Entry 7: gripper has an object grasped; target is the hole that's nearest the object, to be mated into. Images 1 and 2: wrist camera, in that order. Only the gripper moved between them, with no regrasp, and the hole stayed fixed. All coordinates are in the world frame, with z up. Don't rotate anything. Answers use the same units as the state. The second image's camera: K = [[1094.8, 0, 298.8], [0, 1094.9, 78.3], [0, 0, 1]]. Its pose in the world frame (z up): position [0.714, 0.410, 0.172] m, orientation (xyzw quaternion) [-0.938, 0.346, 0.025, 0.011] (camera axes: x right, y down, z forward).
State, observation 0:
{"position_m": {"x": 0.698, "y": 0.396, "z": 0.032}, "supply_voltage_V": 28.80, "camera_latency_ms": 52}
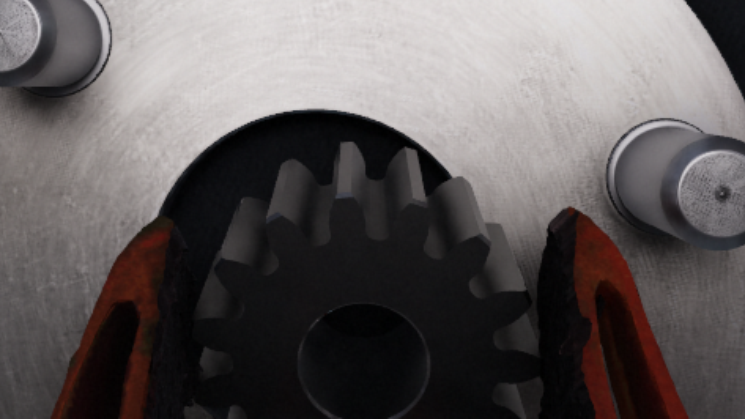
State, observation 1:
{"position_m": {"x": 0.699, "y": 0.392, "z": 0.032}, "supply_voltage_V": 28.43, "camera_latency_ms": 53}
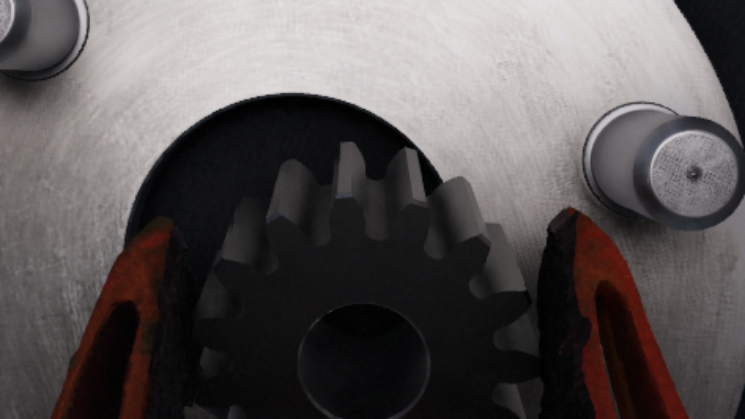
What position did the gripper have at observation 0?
{"x": 0.698, "y": 0.396, "z": 0.032}

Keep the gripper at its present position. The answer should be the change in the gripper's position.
{"x": 0.000, "y": 0.000, "z": 0.000}

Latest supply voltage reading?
28.43 V
